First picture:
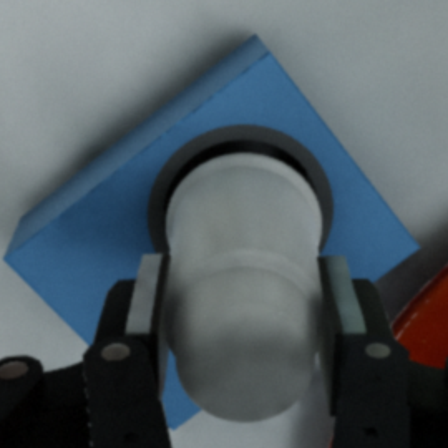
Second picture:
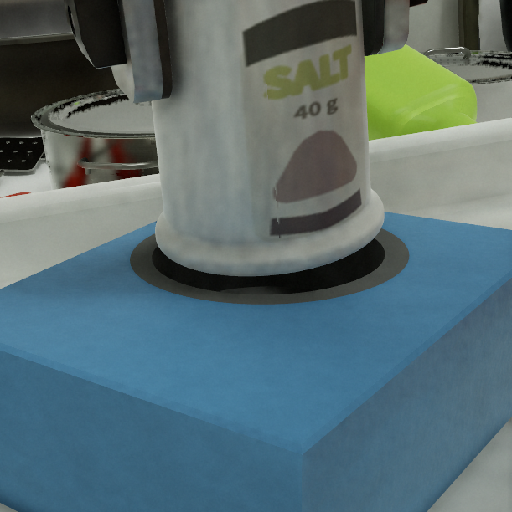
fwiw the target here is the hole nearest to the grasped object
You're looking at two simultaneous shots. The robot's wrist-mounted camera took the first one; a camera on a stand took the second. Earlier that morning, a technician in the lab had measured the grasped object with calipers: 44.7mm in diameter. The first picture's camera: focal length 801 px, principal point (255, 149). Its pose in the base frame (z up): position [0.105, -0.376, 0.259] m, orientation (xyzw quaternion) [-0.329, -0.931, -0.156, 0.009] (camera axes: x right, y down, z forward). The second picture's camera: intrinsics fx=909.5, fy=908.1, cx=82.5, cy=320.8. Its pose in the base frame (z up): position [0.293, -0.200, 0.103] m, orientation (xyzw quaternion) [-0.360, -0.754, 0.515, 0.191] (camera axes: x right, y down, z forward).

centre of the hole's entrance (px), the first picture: (241, 214)
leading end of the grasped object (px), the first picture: (243, 223)
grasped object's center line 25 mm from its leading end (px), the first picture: (244, 265)
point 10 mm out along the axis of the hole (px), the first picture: (245, 227)
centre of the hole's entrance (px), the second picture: (265, 251)
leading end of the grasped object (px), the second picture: (267, 228)
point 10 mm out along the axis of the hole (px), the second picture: (265, 204)
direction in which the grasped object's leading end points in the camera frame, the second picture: [0.17, 0.87, 0.47]
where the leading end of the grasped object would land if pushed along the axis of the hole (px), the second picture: (267, 252)
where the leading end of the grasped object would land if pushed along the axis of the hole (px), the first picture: (242, 217)
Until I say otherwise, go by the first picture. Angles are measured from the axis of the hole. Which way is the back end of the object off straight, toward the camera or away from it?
Away from the camera, by 2°.
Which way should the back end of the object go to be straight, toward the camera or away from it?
Toward the camera, by 2°.
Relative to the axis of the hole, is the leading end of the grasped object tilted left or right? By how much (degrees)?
7° right
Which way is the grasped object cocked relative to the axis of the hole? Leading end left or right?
right
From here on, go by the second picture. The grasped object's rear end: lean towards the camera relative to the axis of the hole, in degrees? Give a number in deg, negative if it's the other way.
6
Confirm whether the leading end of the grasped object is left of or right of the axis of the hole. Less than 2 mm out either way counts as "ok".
ok
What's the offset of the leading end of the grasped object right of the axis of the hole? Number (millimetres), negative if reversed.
0.4
